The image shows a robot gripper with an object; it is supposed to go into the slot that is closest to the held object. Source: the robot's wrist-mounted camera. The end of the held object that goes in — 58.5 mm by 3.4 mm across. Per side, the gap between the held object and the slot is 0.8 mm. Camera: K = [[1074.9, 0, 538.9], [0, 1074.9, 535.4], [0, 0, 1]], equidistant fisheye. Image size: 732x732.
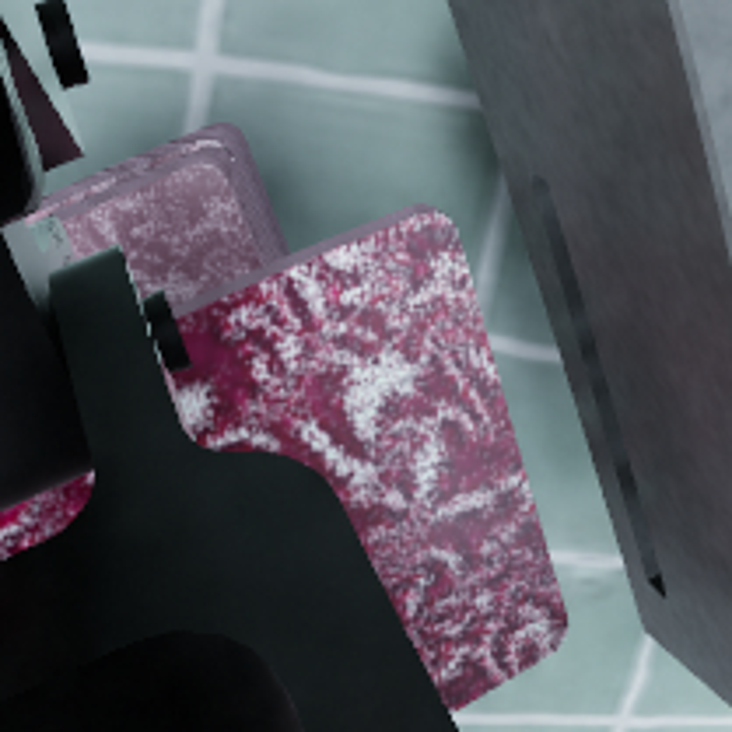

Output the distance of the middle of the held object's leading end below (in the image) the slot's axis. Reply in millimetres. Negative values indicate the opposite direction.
-1.8
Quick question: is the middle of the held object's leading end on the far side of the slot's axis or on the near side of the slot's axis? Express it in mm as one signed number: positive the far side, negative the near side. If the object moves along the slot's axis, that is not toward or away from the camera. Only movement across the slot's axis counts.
-1.6
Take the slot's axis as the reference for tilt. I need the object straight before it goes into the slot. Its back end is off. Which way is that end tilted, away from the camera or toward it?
Toward the camera.
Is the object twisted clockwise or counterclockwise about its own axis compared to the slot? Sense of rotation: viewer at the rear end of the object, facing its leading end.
Counterclockwise
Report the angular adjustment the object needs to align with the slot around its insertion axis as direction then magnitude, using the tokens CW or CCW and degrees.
CW 3.4
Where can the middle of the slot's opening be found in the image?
[604, 404]
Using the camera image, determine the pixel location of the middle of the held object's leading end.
[514, 434]
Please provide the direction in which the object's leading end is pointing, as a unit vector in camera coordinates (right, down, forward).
[0.78, -0.46, 0.42]
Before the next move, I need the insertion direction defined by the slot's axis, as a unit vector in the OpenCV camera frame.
[0.85, -0.47, 0.25]
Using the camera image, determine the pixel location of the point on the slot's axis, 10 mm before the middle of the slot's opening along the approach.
[534, 441]
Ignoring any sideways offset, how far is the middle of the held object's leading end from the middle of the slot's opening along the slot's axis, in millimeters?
12.2 mm
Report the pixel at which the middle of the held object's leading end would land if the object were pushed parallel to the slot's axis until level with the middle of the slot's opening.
[601, 388]
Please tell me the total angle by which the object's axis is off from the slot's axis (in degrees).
10.7
